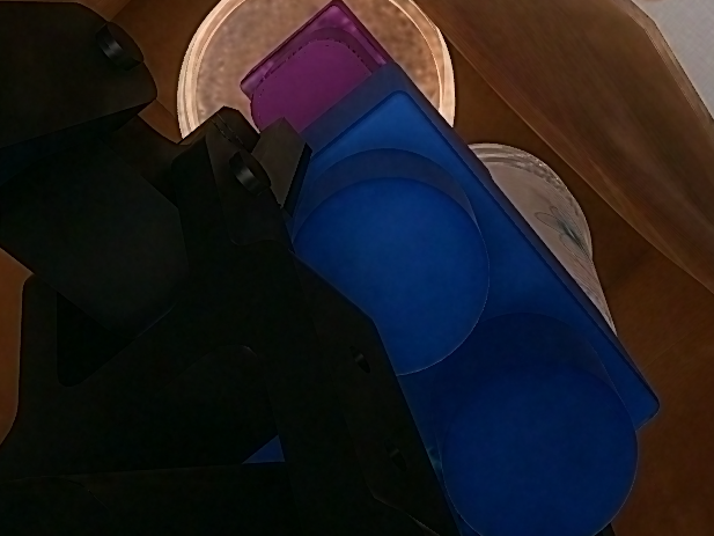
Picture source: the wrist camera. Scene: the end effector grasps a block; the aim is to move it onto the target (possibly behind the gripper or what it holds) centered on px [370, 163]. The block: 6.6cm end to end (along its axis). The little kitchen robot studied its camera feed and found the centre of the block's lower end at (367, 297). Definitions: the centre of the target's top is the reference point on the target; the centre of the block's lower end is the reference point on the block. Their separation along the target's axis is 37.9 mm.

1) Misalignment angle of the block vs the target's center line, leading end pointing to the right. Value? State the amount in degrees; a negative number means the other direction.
-1
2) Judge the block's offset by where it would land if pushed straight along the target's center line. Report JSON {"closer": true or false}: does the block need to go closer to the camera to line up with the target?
{"closer": true}
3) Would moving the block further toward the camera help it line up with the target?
Yes
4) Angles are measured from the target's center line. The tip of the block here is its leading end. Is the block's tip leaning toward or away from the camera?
It's leaning away from the camera.
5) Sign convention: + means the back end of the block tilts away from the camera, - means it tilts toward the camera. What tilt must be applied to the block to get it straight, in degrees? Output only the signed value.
+2
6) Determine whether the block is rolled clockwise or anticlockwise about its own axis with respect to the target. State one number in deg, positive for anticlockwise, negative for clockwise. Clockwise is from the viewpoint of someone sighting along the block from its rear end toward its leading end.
-1
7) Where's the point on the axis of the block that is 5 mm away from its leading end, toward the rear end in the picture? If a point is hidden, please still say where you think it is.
(367, 307)
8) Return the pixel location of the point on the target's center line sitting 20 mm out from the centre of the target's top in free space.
(369, 188)
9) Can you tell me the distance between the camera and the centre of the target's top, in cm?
21.1 cm
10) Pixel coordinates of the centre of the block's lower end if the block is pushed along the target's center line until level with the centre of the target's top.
(368, 230)
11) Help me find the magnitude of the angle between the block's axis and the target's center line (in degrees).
2°
